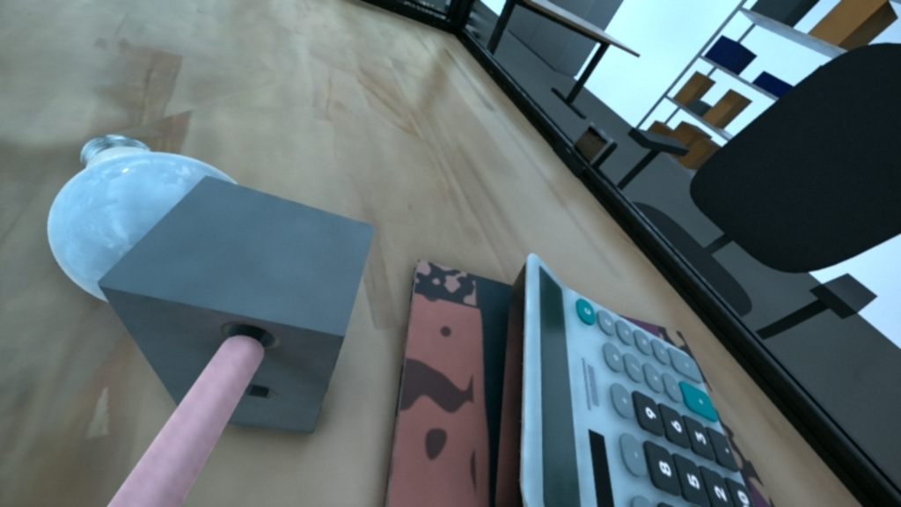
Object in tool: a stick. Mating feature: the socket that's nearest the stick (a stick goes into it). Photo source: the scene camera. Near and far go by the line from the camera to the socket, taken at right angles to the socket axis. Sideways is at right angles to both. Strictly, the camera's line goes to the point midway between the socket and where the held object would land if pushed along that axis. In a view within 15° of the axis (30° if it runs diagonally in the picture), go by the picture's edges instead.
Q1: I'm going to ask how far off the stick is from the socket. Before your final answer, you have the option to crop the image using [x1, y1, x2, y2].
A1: [110, 217, 400, 507]
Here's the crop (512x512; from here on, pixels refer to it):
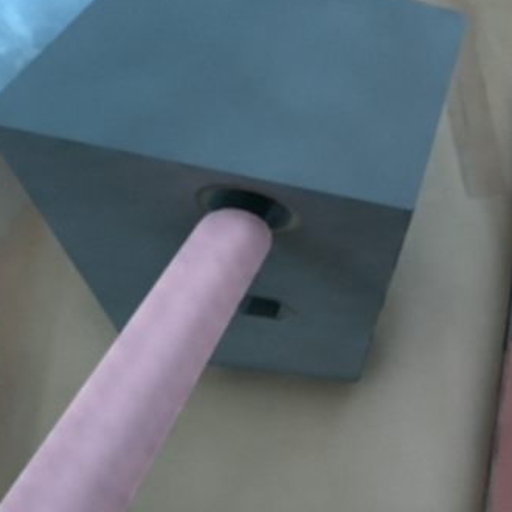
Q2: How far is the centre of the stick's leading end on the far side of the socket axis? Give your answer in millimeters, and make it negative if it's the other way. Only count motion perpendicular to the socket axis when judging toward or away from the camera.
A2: 0
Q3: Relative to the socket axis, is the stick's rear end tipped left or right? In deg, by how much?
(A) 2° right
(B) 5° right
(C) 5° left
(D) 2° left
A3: C
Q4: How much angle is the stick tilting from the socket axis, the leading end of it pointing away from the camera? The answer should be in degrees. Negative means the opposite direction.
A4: 8
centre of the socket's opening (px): (250,209)
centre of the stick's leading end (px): (242,223)
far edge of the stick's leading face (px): (234,239)
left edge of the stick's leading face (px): (208,211)
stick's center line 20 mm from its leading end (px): (128,405)
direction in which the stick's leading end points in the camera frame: [0.01, -0.60, 0.80]
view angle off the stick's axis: 59°
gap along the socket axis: 2 mm
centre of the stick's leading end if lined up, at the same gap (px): (243,222)
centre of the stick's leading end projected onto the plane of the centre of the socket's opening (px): (249,211)
